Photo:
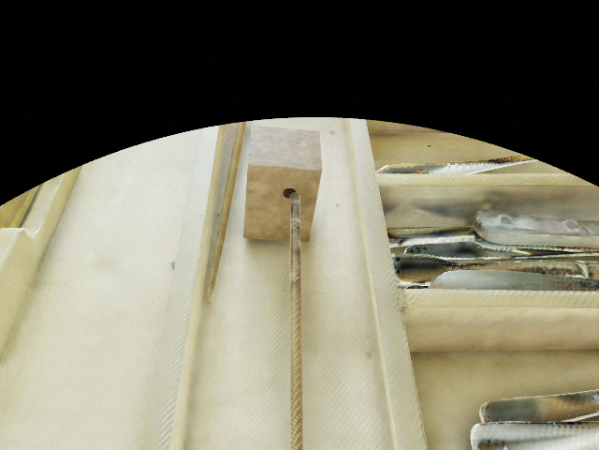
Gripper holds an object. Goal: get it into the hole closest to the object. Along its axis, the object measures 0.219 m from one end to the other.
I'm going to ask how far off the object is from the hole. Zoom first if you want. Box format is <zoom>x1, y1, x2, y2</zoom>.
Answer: <zoom>260, 160, 360, 260</zoom>
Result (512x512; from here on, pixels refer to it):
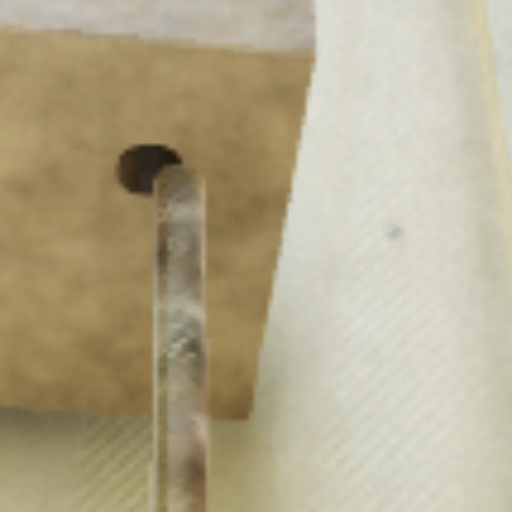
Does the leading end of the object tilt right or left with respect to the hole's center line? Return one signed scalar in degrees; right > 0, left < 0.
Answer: 0
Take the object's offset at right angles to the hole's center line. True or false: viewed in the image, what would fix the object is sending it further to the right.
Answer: False
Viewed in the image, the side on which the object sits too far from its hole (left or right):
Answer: Right
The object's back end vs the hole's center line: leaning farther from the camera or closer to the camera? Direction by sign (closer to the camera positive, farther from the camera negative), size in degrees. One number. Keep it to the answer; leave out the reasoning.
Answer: 1
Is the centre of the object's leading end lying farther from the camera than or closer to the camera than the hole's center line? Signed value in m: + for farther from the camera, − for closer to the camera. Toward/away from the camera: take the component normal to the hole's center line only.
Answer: -0.0049
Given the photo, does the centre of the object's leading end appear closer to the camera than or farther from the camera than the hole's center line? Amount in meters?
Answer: closer, 0.0049 m
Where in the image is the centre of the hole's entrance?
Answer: (149, 170)
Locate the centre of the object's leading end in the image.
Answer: (178, 180)
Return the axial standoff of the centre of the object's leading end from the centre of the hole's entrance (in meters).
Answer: 0.0070 m
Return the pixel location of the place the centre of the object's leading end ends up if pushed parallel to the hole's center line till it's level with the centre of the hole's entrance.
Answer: (178, 135)
